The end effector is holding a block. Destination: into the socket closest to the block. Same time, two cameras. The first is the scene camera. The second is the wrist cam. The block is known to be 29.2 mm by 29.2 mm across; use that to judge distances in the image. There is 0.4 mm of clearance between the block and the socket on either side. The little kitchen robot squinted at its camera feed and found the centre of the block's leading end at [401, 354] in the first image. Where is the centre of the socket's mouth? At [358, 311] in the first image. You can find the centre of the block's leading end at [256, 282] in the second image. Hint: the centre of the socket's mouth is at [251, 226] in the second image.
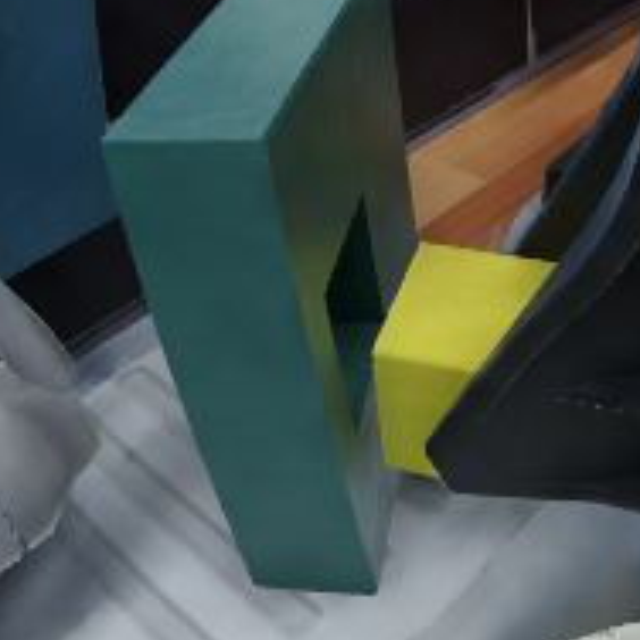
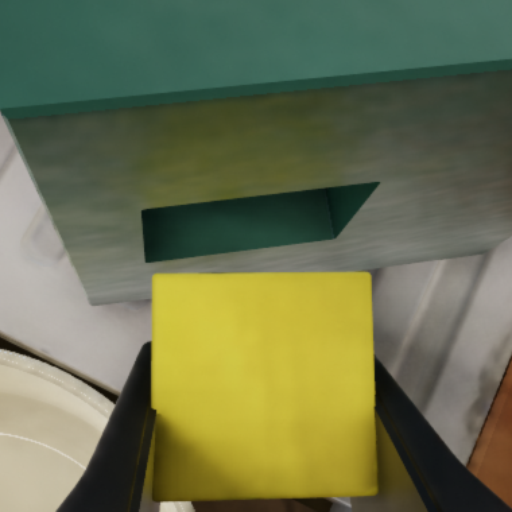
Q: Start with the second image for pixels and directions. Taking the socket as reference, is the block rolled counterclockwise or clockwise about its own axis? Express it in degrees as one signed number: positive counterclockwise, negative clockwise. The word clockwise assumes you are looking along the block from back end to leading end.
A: 3
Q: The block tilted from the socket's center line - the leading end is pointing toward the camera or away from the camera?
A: Toward
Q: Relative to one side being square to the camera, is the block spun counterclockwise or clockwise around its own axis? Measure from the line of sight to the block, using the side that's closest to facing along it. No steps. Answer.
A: Clockwise
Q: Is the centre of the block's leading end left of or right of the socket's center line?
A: Left
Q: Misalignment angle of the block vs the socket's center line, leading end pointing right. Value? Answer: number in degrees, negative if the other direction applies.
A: 8
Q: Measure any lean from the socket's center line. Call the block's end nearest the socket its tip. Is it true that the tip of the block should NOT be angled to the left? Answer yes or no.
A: no
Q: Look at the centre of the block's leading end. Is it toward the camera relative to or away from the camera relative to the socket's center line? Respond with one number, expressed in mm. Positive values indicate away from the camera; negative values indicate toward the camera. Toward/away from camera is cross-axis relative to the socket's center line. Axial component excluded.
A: 10.2
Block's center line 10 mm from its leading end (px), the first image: [456, 364]
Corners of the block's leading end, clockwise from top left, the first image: [420, 240], [426, 357], [384, 468], [370, 351]
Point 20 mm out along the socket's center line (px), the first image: [473, 313]
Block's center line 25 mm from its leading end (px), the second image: [258, 455]
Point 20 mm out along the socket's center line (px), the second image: [274, 369]
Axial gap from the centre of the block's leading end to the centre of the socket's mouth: 6.1 mm
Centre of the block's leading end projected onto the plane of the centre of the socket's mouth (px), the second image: [249, 243]
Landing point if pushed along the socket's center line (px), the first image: [368, 353]
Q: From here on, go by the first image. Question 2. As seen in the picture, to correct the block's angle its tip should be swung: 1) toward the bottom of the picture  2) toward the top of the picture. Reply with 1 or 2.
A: 1
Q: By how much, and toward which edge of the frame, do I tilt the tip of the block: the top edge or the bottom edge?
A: 9° toward the bottom edge
